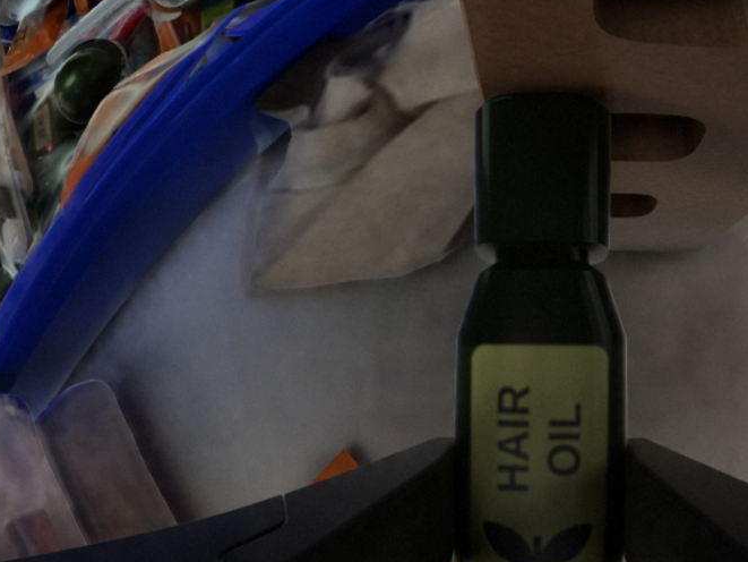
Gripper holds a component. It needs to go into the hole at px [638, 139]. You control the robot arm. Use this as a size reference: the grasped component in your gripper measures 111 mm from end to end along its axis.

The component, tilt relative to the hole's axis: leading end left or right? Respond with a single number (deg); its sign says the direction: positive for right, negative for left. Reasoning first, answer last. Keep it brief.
Leading end at (543, 116)
50 mm back along its center line: (540, 413)
If it were straight, that would be at (543, 413)
The difference has a component of 2.9 px left
At about 6.35 px/mm, that's 2.9 / 6.35 = 0.5 mm
Its rear end leans asin(0.5 / 50) = 1° that way, so its leading end points right
Answer: 1
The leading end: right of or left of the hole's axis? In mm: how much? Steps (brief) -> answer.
Leading end at (543, 116), hole at (638, 139)
Gap along the axis ≈ 1.3 mm
Pushed straight in, it lands at (543, 109)
Its miss has a component of 93.5 px left
Scale that way ≈ 5.37 px/mm
Offset = 93.5 / 5.37 = 17.4 mm
Answer: left, 17.4 mm
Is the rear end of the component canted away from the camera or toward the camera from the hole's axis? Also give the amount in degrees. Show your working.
If it were straight, the component would be seen about 62° from end-on
It's seen about 62° from end-on
Its rear end leans 62 - 62 = 0°
Answer: 0 degrees
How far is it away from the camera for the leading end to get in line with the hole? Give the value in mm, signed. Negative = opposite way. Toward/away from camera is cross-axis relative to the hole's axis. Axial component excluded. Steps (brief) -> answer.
Leading end at (543, 116), hole at (638, 139)
Gap along the axis ≈ 1.3 mm
Pushed straight in, it lands at (543, 109)
Its miss has a component of 32.8 px toward the camera
Scale that way ≈ 2.4 px/mm
Offset = 32.8 / 2.4 = 13.7 mm
Answer: 13.7
